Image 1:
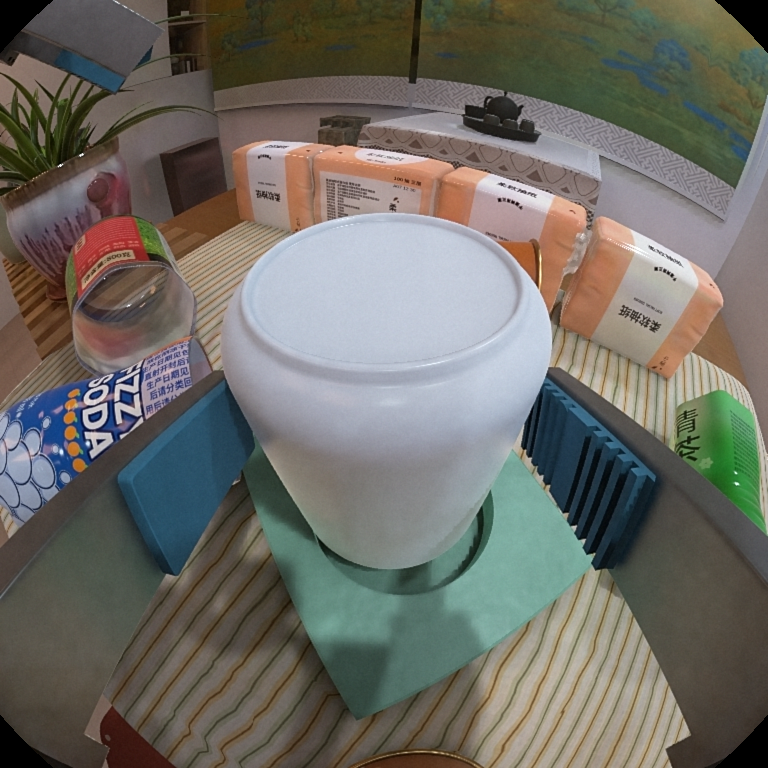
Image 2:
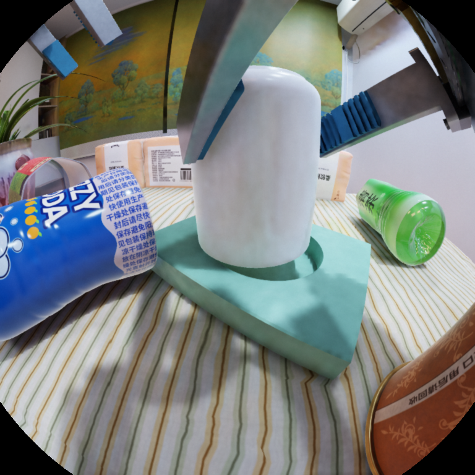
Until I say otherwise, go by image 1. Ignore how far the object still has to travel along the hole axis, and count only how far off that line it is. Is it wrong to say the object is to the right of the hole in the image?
Yes
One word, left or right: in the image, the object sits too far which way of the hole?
left
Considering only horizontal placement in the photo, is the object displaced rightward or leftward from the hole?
It's displaced leftward.
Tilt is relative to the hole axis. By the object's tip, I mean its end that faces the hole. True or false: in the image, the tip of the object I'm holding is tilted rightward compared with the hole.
True
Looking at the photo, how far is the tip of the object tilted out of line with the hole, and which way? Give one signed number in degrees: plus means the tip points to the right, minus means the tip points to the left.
5°
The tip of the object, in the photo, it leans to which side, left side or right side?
right
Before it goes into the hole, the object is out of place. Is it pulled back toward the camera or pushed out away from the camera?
Pushed out
